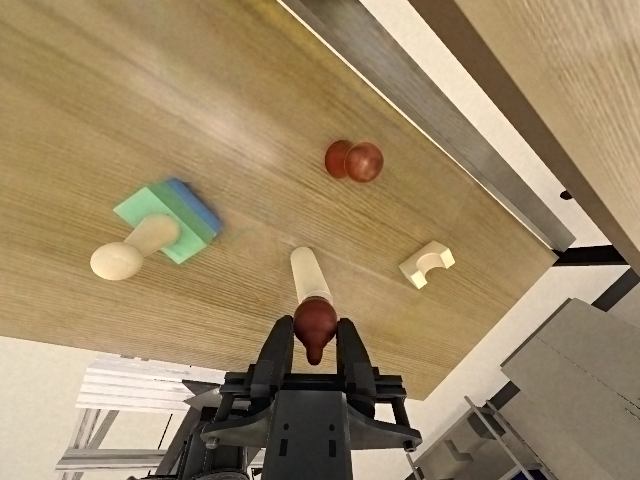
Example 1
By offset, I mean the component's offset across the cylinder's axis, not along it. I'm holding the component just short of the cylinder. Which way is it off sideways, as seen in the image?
Left.
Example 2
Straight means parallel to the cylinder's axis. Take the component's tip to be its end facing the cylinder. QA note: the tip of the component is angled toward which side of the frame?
Right
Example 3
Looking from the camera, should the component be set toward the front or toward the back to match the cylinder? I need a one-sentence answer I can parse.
It should be set toward the back.
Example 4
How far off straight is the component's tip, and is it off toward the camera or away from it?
3°, away from the camera
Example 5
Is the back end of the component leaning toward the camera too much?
Yes
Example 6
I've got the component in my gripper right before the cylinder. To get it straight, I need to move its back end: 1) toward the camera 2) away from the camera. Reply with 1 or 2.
2
